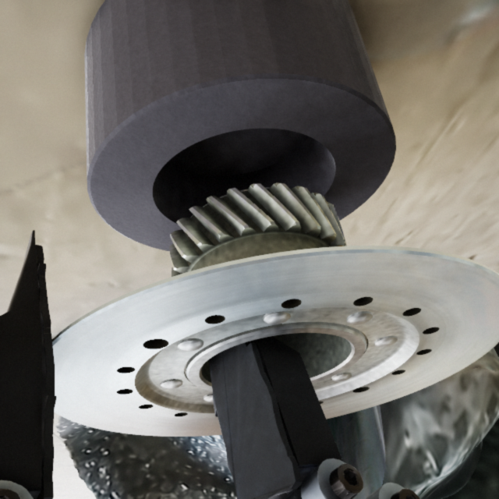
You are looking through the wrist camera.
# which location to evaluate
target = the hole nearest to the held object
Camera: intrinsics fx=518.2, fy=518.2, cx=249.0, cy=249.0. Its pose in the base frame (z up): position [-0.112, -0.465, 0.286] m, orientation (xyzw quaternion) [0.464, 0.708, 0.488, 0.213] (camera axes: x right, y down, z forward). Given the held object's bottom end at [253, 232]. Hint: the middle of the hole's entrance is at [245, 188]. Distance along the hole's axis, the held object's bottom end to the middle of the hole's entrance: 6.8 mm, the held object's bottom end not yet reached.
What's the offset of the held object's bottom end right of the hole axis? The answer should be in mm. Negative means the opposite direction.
+0.2
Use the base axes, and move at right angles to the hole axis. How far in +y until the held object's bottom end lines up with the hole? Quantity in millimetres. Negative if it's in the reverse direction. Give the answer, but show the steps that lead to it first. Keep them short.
Move right ≈ -0.2 mm, along [-0.56, 0.83, 0.00]
Move away from the camera ≈ -12.6 mm, along [0.83, 0.56, 0.00]
y: -0.2 × 0.83 + -12.6 × 0.56 = -7.2 mm
Final answer: -7.2
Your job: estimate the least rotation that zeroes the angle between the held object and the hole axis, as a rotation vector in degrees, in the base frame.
[-4, 5, 0]
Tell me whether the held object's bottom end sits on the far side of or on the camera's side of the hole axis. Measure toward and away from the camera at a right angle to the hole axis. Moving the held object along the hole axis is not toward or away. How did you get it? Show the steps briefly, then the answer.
Leading end at [253, 232], hole at [245, 188]
Gap along the axis ≈ 6.8 mm
Pushed straight in, it lands at [250, 211]
Its miss has a component of 23.5 px away from the camera
Scale that way ≈ 1.87 px/mm
Offset = 23.5 / 1.87 = 12.6 mm
Final answer: far side
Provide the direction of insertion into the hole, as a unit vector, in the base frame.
[0.00, 0.00, -1.00]
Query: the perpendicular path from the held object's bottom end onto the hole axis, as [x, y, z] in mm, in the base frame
[-10.3, -7.2, 0.0]
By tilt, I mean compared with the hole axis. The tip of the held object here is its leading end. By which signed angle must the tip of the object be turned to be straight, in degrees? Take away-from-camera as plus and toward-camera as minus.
-6°
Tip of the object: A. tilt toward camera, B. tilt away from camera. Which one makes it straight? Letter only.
A
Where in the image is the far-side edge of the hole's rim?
[252, 230]
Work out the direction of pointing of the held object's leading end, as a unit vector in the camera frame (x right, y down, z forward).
[-0.14, -0.84, 0.53]
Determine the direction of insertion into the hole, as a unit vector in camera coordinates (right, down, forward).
[-0.15, -0.89, 0.43]
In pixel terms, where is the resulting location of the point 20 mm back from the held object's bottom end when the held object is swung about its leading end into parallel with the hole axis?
[265, 298]
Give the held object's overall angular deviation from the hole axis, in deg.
6
